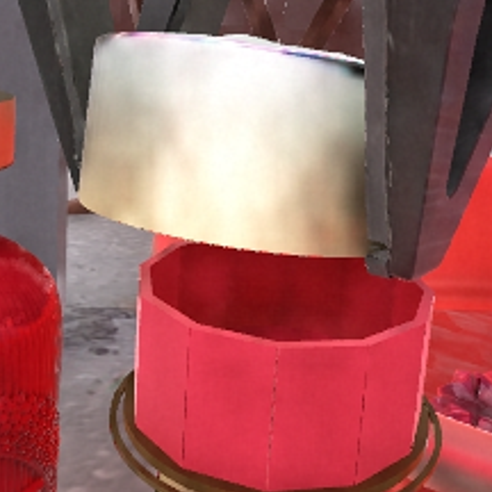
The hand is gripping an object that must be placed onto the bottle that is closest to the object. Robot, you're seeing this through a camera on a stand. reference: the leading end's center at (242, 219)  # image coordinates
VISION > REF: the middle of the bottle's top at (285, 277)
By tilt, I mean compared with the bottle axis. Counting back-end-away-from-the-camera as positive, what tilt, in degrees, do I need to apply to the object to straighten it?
-8 degrees
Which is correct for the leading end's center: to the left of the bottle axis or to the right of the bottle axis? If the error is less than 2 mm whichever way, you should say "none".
Left
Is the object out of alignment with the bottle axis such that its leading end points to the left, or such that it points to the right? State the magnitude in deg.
Left, 5°
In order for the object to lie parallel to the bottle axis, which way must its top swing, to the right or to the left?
Left
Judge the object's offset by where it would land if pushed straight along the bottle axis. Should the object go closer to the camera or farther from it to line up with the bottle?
Closer
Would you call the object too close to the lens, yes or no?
No
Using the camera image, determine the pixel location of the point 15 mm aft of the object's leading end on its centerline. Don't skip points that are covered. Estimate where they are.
(258, 114)
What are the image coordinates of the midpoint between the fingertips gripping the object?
(241, 217)
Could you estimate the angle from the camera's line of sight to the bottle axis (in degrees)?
69°
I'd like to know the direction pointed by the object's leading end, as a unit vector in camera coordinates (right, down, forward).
[-0.15, 0.99, 0.04]
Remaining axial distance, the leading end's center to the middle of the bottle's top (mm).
6 mm
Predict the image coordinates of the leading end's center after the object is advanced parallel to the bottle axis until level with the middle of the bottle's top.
(240, 262)
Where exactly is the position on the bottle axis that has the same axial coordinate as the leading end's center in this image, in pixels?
(288, 232)
